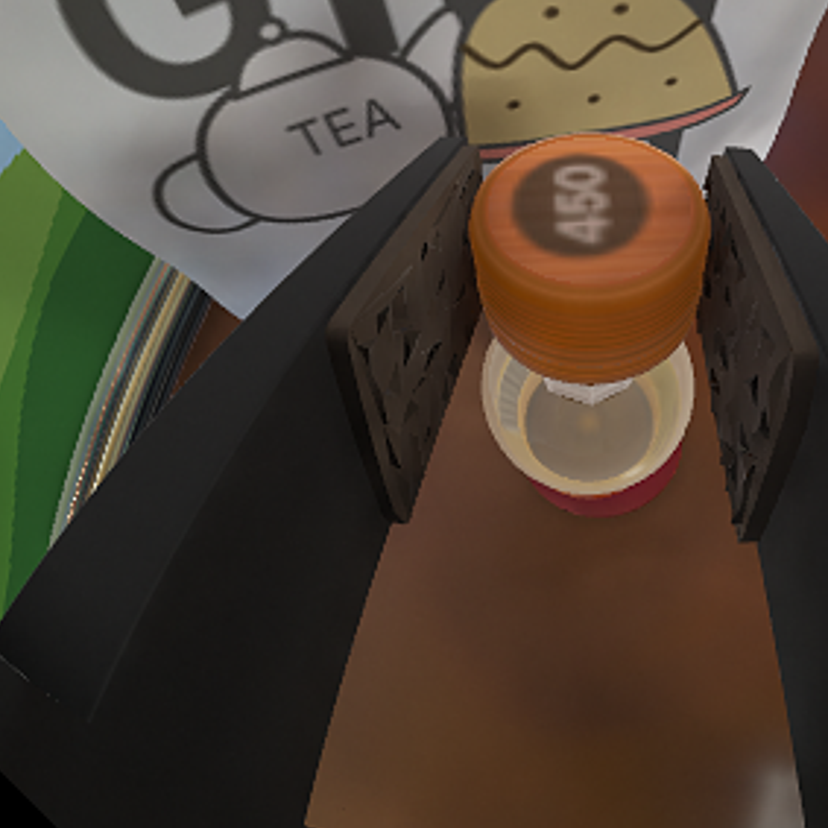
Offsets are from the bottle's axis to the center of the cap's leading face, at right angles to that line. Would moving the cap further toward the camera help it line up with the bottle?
No

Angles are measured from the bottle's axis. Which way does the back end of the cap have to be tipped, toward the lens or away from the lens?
Toward the lens
